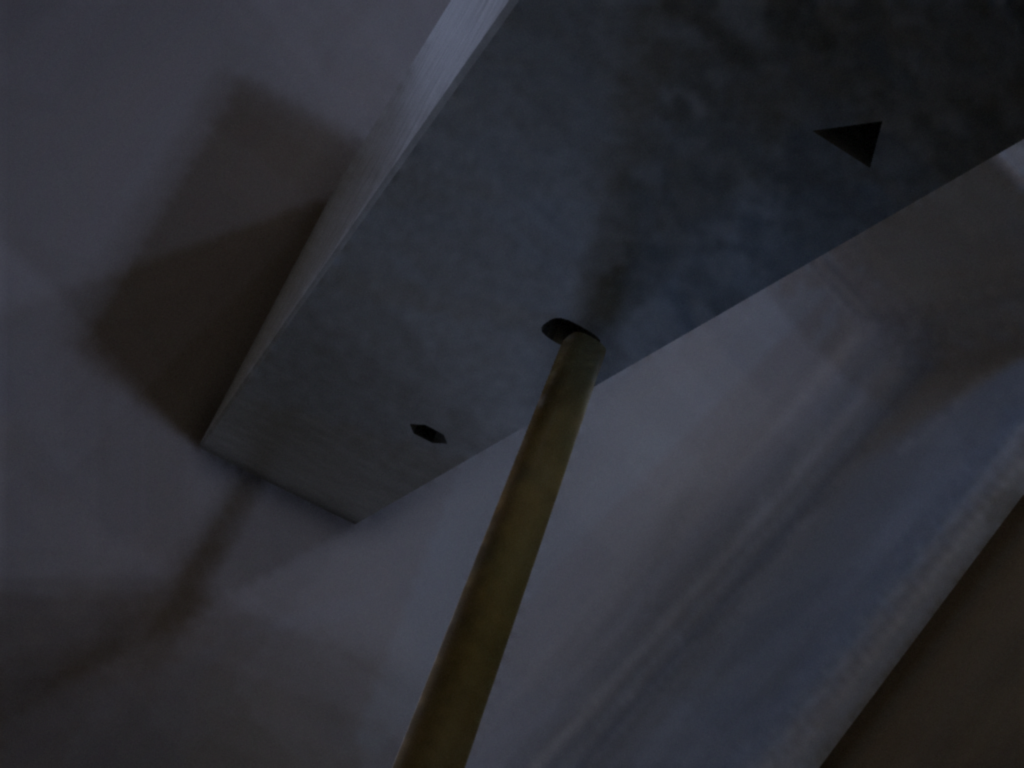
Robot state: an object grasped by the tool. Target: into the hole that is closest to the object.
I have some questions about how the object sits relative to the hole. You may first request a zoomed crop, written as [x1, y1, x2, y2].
[390, 300, 770, 680]
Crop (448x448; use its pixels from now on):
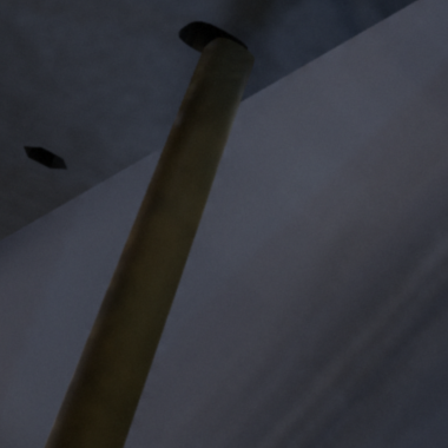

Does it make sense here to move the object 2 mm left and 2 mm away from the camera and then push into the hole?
No. Tilt the object's tail end 12 degrees away from the camera, pivoting on its leading end. Then make that move, and guide it straight in.
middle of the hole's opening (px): (212, 42)
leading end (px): (228, 56)
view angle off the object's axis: 52 degrees
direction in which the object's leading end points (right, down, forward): [0.31, -0.76, 0.58]
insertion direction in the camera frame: [0.36, -0.85, 0.39]
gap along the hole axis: 2 mm
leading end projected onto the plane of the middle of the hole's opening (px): (235, 37)
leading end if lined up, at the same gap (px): (205, 60)
